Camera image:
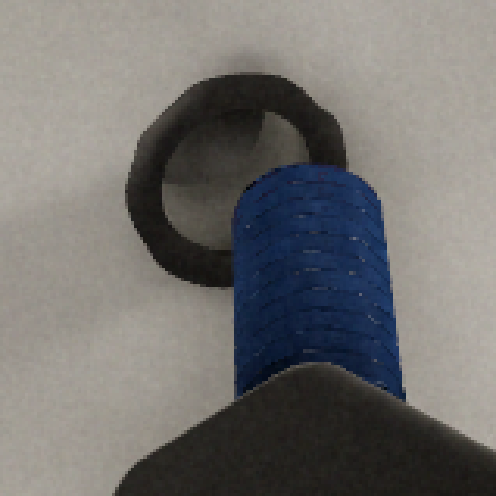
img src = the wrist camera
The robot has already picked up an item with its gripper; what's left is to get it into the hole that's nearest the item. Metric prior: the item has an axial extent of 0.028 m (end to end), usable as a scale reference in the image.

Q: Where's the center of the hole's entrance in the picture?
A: (239, 183)
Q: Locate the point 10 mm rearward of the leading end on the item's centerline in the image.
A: (316, 348)
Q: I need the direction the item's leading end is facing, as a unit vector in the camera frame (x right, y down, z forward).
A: [-0.01, -0.52, 0.85]
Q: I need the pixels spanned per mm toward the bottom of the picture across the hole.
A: 16.7
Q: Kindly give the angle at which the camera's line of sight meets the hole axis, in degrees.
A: 28.6
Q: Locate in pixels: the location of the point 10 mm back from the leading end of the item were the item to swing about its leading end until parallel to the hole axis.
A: (370, 299)
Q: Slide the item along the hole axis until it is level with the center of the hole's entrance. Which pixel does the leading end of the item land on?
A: (286, 187)
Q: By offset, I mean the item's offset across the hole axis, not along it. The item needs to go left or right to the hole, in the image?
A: Left
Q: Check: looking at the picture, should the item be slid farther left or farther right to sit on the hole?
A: Farther left
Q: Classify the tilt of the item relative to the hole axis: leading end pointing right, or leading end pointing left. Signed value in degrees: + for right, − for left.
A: 14.4
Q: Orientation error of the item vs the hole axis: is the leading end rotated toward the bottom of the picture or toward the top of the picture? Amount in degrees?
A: 15.6° up
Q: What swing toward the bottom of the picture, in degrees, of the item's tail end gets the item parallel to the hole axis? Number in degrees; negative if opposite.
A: -15.6
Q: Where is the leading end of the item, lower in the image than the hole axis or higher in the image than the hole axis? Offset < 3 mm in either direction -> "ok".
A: ok
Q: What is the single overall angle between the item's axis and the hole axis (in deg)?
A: 21.5
